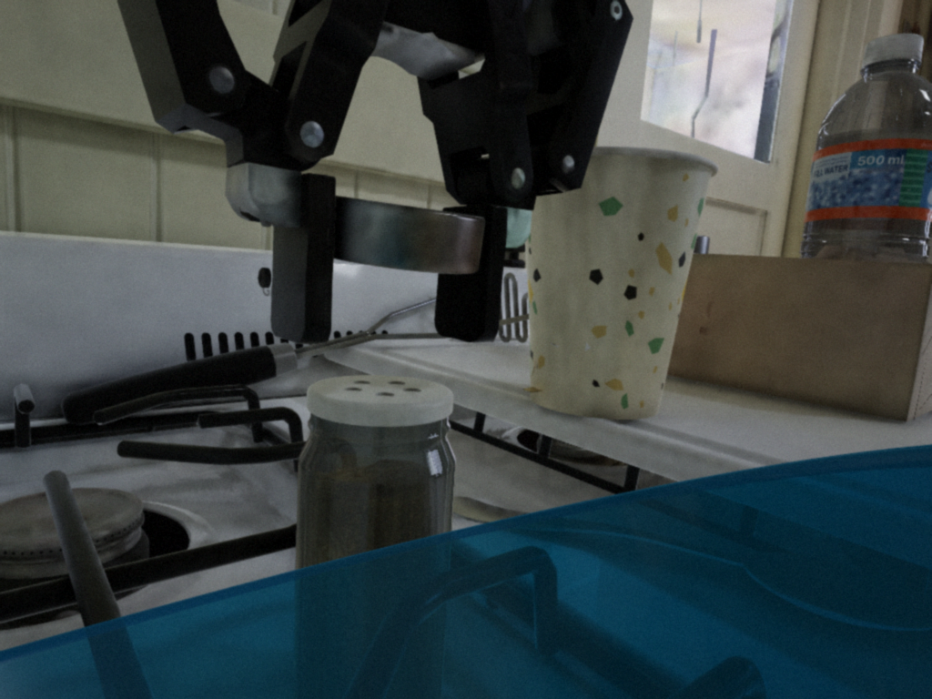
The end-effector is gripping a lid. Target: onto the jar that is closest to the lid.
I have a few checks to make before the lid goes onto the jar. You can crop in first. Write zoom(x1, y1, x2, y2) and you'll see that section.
zoom(220, 160, 540, 480)
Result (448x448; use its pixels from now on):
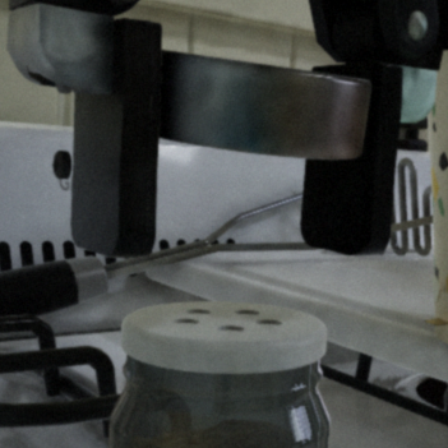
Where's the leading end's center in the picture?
[244, 140]
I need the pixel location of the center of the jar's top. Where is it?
[226, 318]
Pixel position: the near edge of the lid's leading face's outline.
[243, 153]
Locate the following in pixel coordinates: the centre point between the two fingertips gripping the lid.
[237, 259]
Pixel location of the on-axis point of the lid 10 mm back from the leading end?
[250, 85]
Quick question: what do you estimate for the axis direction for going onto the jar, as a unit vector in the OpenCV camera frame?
[-0.06, 0.99, 0.14]
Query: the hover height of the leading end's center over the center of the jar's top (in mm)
34 mm
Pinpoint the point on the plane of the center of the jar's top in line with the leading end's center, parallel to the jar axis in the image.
[235, 323]
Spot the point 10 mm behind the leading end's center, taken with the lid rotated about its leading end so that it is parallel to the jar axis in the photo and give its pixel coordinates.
[246, 85]
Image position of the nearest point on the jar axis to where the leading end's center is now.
[234, 139]
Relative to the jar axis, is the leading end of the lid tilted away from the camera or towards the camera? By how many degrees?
away, 5.6°
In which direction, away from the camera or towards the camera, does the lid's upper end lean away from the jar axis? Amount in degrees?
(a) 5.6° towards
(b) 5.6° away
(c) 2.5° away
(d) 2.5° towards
a
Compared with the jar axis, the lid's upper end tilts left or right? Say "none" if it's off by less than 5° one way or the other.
none
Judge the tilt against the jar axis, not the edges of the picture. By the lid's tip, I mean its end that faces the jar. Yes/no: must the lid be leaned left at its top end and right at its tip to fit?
yes
